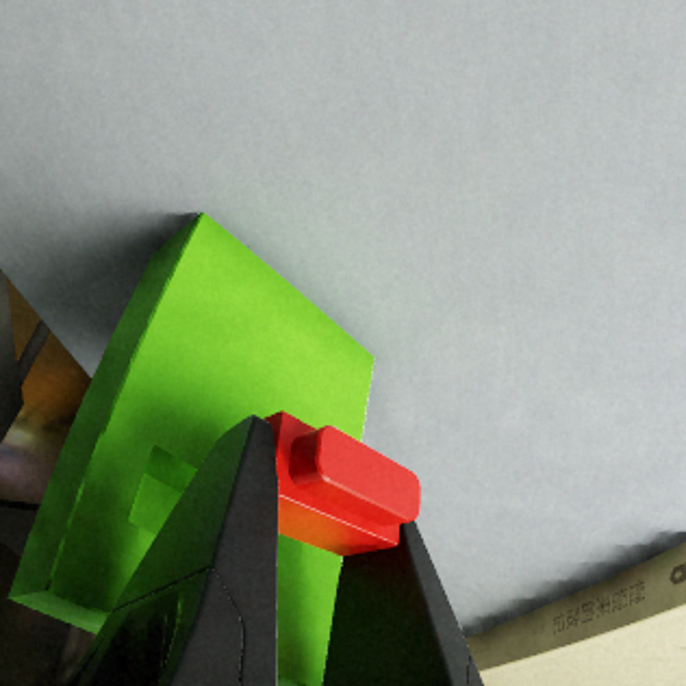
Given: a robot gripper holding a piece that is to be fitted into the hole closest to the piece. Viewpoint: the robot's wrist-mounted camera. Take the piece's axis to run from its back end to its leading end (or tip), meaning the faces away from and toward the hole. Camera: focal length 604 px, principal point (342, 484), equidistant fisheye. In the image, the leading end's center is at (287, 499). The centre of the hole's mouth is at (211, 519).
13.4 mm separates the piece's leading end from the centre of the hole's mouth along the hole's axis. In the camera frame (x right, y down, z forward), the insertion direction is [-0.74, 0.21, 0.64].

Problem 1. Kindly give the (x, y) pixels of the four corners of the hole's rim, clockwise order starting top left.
(153, 443), (281, 517), (266, 587), (128, 520)
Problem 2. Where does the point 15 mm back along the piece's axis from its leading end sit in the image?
(344, 483)
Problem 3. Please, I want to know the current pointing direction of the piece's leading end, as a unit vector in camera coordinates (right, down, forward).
[-0.73, 0.20, 0.65]
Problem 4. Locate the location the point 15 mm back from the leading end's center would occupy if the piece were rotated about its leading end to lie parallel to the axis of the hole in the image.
(345, 482)
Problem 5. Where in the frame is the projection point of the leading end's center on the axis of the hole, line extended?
(254, 506)
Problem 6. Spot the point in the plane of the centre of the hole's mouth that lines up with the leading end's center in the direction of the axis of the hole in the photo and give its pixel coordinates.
(244, 511)
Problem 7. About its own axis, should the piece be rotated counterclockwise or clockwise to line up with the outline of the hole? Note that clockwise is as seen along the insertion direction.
clockwise
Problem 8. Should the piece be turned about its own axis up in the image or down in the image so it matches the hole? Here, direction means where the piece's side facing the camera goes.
up
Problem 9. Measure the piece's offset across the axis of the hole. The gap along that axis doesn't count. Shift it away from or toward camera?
Toward
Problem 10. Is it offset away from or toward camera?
Away
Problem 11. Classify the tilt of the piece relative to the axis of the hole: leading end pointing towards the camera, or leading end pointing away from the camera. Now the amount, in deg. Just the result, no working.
away, 1.3°
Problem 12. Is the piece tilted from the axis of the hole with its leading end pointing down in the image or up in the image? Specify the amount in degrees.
up, 0.6°
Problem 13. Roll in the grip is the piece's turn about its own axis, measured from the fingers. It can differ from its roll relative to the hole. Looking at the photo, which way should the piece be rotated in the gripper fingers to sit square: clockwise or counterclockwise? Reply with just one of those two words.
clockwise
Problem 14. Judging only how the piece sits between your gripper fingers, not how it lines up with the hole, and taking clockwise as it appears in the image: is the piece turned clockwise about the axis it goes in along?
No
